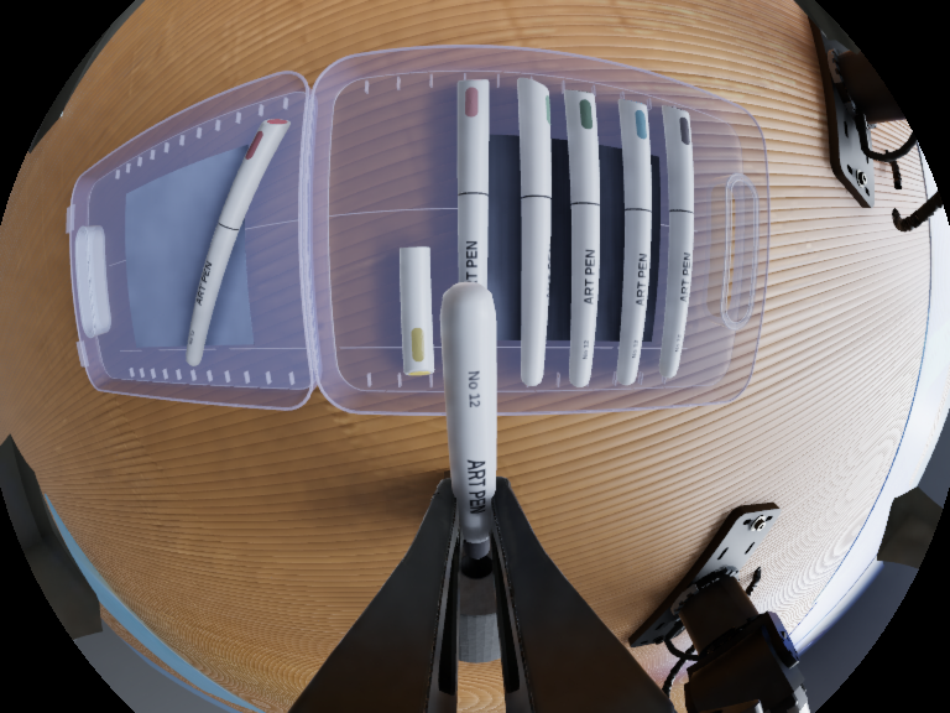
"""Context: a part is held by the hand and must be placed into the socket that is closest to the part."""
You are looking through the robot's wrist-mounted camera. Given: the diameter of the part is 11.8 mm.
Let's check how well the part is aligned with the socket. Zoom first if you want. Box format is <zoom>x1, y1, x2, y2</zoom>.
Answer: <zoom>400, 430, 550, 580</zoom>
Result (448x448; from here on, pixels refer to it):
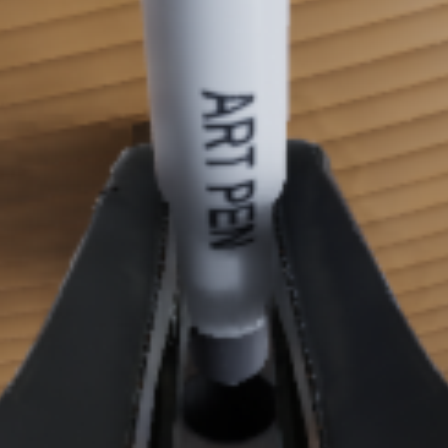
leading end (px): [229, 379]
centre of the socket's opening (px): [229, 403]
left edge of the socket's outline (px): [178, 403]
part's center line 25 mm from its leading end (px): [227, 287]
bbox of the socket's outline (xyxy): [178, 367, 279, 442]
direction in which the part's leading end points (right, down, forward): [0.01, 0.85, 0.53]

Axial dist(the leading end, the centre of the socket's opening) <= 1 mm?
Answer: yes
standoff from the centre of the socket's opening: 1 mm
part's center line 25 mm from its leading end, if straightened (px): [230, 240]
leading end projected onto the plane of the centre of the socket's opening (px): [229, 383]

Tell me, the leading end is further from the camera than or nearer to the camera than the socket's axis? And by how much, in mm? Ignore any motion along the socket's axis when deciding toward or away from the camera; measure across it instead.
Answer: further, 3 mm

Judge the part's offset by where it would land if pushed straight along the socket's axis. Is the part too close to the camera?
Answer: No.

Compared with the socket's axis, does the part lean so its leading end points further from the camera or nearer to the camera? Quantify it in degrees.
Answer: further, 15°

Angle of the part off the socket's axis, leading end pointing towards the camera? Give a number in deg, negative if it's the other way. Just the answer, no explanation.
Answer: -15
